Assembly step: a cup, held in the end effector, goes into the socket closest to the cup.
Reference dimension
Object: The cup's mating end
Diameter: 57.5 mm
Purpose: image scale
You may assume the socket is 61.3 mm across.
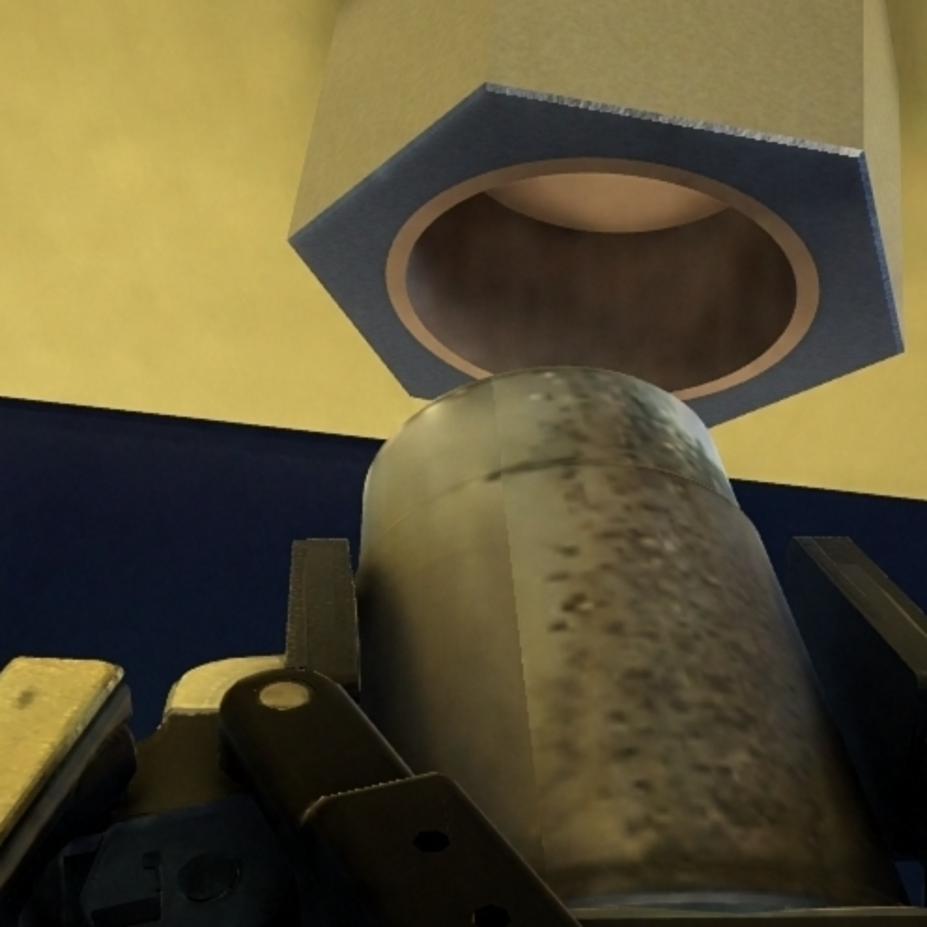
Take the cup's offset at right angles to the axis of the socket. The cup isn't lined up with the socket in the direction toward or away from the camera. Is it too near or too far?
Too near

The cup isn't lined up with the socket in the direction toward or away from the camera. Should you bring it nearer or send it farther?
Farther

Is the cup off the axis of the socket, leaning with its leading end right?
no

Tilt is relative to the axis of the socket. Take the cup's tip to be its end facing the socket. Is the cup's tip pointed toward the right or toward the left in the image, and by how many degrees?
Toward the left, 12°

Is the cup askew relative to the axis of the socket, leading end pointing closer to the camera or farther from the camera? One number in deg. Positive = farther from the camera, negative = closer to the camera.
12

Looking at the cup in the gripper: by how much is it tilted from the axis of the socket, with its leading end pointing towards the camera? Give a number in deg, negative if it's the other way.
-12

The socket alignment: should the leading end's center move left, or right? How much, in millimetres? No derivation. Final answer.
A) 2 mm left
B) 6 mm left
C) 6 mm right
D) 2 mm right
C

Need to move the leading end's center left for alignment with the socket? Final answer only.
no

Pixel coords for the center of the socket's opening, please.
(594, 299)

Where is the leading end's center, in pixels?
(536, 480)

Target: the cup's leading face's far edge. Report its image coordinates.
(535, 578)

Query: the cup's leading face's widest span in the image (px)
347

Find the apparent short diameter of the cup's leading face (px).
215

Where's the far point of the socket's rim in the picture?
(582, 395)

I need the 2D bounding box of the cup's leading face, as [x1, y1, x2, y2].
[366, 359, 710, 579]

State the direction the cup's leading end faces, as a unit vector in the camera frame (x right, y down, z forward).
[-0.02, -0.77, 0.64]

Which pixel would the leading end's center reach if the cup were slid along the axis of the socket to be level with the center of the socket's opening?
(562, 258)

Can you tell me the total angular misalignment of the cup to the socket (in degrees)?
17
